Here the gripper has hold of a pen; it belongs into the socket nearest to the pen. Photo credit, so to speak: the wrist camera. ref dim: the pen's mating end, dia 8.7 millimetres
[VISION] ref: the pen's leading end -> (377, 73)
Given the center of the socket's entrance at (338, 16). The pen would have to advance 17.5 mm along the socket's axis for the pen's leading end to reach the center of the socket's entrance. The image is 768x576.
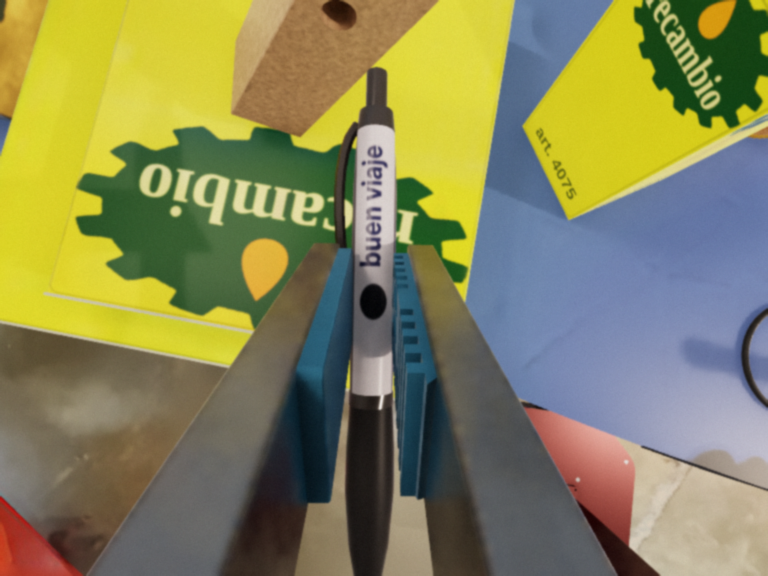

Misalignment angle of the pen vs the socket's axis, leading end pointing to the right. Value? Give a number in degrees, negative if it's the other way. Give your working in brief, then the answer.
Leading end at (377, 73)
50 mm back along its center line: (373, 276)
If it were straight, that would be at (371, 275)
The difference has a component of 2.4 px to the right
At about 4.22 px/mm, that's 2.4 / 4.22 = 0.6 mm
Its back end leans asin(0.6 / 50) = 1° that way, so its leading end points to the left
Answer: -1
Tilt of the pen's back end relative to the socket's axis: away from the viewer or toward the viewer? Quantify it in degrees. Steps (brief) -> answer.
Leading end at (377, 73)
50 mm back along its center line: (373, 276)
If it were straight, that would be at (371, 275)
The difference has a component of 1.6 px away from the viewer
At about 0.59 px/mm, that's 1.6 / 0.59 = 2.7 mm
Its back end leans asin(2.7 / 50) = 3° that way, so its leading end points toward the viewer
Answer: 3° away
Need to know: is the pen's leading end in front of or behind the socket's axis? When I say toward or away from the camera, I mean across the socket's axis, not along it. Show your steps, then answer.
Leading end at (377, 73), socket at (338, 16)
Gap along the axis ≈ 17.5 mm
Pushed straight in, it lands at (378, 7)
Its miss has a component of 12.4 px toward the viewer
Scale that way ≈ 3.33 px/mm
Offset = 12.4 / 3.33 = 3.7 mm
Answer: in front
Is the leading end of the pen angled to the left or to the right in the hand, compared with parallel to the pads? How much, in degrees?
0°
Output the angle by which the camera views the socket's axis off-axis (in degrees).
48
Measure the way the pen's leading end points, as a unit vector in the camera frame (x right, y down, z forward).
[0.02, -1.00, 0.04]
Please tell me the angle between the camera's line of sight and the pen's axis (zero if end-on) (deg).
57
